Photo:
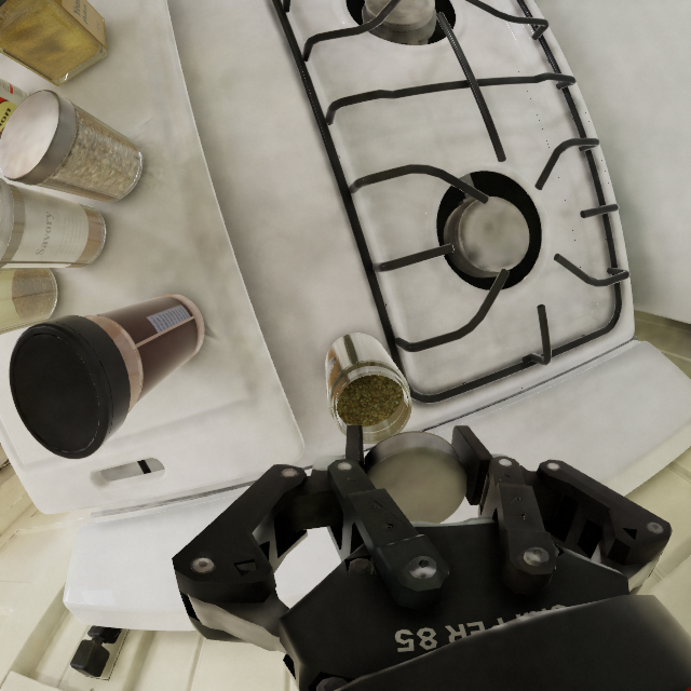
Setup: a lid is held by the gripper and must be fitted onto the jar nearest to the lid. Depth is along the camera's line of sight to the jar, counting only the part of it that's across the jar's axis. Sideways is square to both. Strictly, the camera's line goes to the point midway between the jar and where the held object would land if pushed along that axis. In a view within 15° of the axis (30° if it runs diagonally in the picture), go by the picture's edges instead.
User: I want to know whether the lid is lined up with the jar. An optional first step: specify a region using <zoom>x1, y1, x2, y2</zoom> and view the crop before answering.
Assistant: <zoom>250, 340, 460, 550</zoom>
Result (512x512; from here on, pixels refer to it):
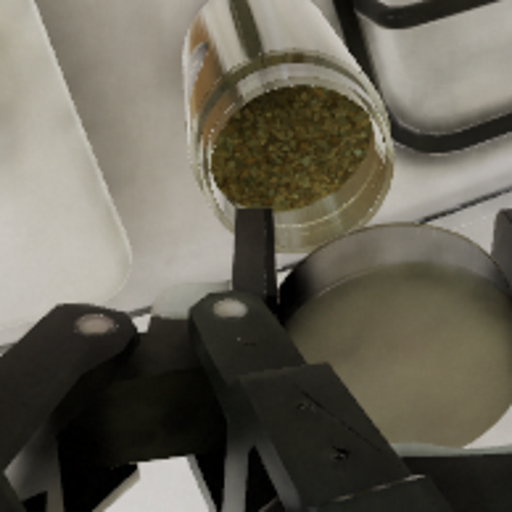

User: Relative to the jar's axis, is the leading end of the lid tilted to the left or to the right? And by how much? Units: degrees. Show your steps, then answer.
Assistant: Leading end at (391, 330)
10 mm back along its center line: (398, 363)
If it were straight, that would be at (404, 362)
The difference has a component of 5.6 px to the left
At about 5.87 px/mm, that's 5.6 / 5.87 = 1.0 mm
Its back end leans asin(1.0 / 10) = 6° that way, so its leading end points to the right
Answer: 6° right

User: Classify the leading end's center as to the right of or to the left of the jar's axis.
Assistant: right

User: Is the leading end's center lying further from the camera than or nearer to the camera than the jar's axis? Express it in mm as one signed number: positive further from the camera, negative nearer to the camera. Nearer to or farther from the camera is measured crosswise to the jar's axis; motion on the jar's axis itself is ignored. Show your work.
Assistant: Leading end at (391, 330), jar at (299, 170)
Gap along the axis ≈ 34.3 mm
Pushed straight on, it lands at (355, 242)
Its miss has a component of 87.6 px further from the camera
Scale that way ≈ 4.17 px/mm
Offset = 87.6 / 4.17 = 21.0 mm
Answer: 21.0
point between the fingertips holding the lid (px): (379, 251)
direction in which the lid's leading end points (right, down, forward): [0.03, -0.24, 0.97]
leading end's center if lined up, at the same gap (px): (326, 250)
